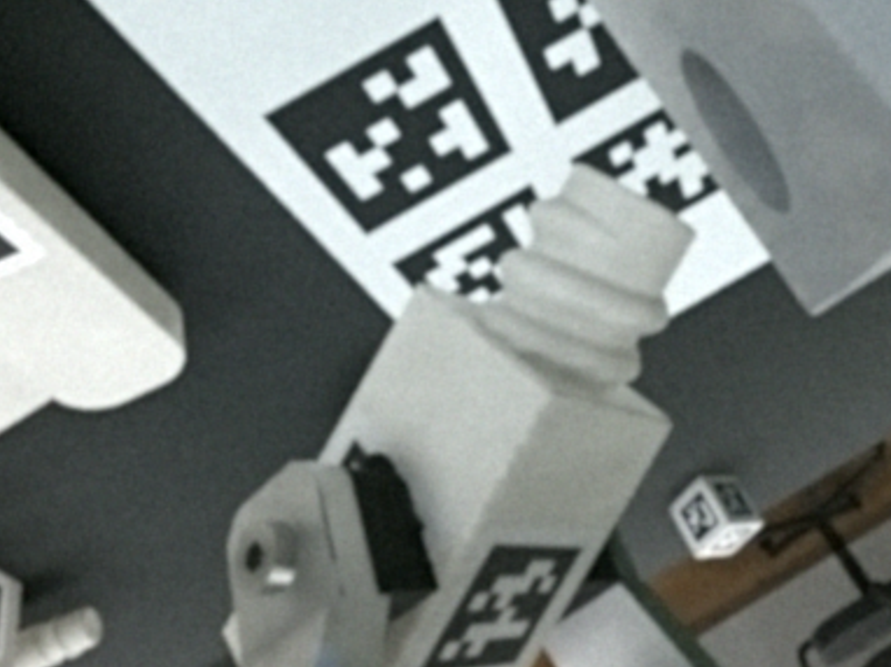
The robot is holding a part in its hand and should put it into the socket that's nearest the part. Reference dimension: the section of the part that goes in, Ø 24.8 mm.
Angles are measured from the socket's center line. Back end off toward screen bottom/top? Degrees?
Toward screen bottom, 28°
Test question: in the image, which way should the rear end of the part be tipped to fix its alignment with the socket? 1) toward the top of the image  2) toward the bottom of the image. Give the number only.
1
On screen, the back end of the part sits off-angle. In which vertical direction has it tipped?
Down
